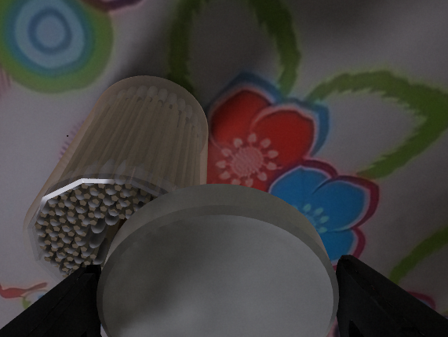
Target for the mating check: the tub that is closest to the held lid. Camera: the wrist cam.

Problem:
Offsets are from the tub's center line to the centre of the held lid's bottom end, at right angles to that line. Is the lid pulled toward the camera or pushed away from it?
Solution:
pulled
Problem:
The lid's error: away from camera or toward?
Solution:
Toward the camera.
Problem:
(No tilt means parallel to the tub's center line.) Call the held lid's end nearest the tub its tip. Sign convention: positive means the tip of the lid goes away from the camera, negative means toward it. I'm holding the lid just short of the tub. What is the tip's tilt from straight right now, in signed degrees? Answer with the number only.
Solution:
5.3
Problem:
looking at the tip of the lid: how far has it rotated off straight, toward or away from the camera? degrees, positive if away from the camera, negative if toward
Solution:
+5.3°
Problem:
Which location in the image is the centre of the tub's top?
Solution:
[114, 247]
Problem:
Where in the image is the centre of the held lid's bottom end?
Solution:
[217, 279]
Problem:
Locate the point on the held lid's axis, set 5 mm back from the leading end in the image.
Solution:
[218, 295]
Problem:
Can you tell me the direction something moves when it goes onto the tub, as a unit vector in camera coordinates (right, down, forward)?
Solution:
[0.01, -0.44, 0.90]
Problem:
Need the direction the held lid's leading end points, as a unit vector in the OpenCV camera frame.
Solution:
[-0.02, -0.36, 0.93]
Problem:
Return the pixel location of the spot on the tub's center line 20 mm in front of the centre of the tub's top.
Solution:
[94, 309]
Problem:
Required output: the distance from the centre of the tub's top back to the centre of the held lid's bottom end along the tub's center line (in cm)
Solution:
1.7
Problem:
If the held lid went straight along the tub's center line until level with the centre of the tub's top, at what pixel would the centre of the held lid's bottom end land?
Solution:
[217, 230]
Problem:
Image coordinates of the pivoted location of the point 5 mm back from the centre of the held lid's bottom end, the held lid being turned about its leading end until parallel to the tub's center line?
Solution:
[218, 297]
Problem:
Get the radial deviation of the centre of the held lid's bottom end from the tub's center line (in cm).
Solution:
3.1
